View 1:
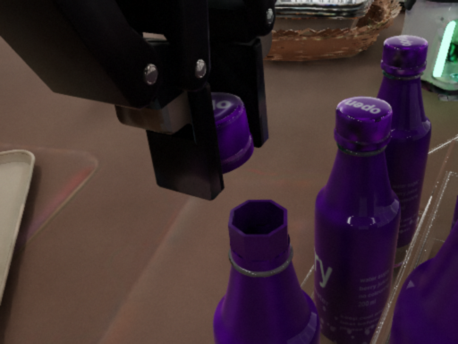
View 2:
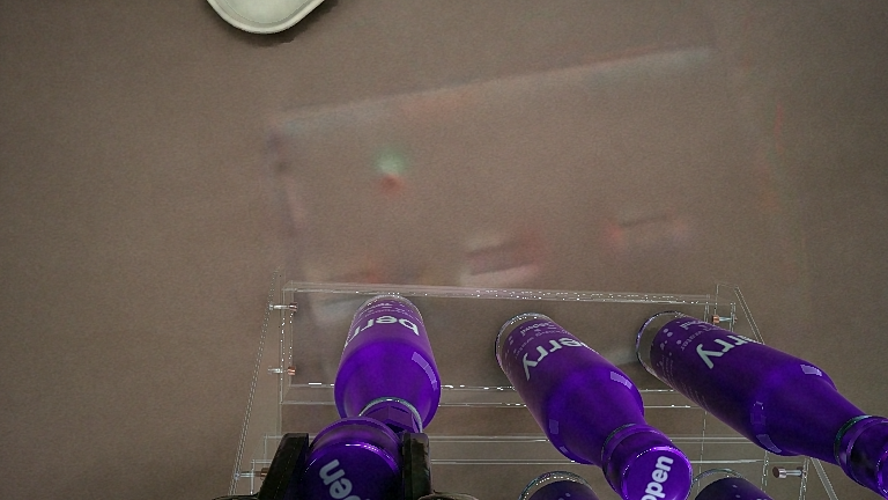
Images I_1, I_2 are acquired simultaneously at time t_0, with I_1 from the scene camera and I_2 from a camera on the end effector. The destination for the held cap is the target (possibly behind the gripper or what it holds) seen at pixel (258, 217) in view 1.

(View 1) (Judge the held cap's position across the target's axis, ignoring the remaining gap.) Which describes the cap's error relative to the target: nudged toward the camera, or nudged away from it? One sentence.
It's nudged toward the camera.
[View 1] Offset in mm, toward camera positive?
2 mm
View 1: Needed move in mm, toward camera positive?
-2 mm
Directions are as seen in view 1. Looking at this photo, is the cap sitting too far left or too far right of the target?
It's sitting too far left.
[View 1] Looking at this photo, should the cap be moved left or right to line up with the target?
It should be moved right.
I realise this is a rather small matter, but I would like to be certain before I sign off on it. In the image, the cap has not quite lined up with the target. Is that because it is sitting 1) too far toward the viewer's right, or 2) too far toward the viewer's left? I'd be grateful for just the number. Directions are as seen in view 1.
2
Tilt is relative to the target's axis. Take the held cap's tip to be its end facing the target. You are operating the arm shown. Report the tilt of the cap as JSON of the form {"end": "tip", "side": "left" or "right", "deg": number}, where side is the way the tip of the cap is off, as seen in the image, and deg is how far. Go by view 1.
{"end": "tip", "side": "right", "deg": 5.3}
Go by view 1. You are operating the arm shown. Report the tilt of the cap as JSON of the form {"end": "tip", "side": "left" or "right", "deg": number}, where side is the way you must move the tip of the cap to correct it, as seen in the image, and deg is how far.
{"end": "tip", "side": "left", "deg": 5.3}
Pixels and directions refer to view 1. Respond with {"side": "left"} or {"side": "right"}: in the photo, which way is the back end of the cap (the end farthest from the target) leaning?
{"side": "left"}
